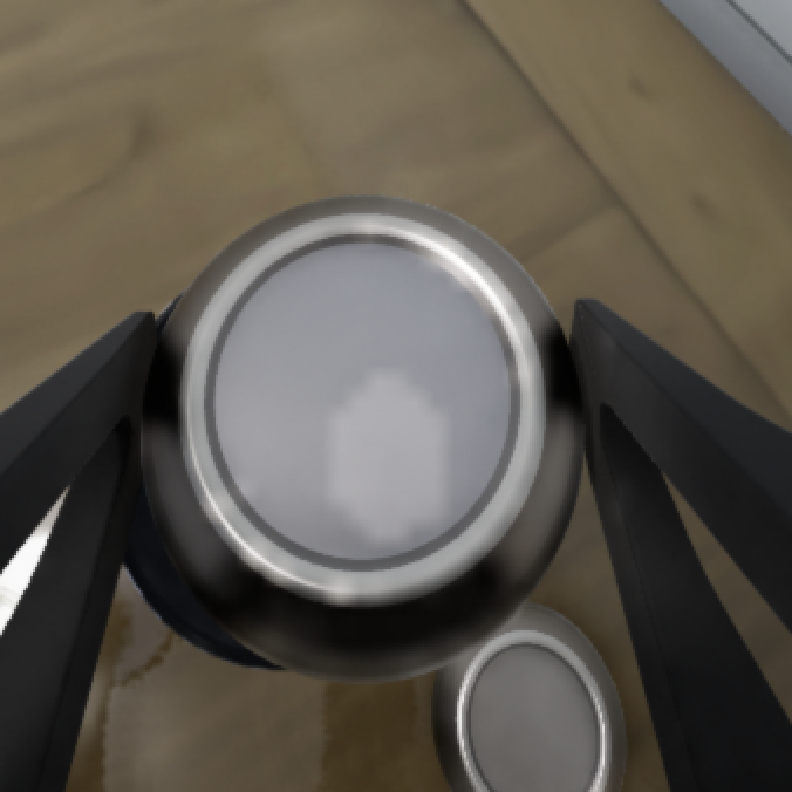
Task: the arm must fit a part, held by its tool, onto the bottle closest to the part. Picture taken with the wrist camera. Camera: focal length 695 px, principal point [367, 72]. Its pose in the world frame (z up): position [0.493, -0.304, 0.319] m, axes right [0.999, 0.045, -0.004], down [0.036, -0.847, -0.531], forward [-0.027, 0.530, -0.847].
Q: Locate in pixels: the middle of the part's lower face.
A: [362, 401]

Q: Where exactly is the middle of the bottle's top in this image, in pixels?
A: [293, 427]

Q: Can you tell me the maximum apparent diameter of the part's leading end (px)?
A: 474

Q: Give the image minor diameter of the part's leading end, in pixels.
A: 430

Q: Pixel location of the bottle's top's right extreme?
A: [482, 427]

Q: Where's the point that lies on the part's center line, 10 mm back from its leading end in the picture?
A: [362, 384]

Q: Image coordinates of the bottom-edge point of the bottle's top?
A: [280, 675]

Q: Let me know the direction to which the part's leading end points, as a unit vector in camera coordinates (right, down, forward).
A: [0.00, 0.62, 0.79]

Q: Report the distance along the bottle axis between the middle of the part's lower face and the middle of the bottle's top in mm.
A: Unclear from nearly end-on: roughly 3 to 16 mm. A side view would help.

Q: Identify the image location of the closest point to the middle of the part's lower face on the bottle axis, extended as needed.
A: [288, 422]

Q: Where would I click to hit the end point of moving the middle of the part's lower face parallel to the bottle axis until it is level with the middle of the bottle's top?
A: [363, 407]

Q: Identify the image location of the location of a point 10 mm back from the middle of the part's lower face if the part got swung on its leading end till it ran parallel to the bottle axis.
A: [362, 392]

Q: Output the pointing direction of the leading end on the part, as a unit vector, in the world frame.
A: [0.00, -0.11, -0.99]

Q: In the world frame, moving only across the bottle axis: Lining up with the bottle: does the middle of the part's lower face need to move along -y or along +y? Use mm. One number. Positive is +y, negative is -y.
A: -3.3

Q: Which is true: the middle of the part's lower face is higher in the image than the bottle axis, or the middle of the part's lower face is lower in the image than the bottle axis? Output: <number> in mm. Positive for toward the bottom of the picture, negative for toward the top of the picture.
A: -2.8

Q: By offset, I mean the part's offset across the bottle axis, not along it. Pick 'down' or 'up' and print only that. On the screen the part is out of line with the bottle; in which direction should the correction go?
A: down

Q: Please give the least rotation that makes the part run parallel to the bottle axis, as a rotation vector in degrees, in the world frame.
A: [6, 0, 0]

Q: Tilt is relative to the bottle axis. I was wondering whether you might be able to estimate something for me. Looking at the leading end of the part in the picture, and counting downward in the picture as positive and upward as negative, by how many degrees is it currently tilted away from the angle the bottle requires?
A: +6.2°

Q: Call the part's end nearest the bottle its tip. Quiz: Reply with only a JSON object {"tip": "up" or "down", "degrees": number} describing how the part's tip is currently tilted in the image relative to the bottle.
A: {"tip": "down", "degrees": 6.2}
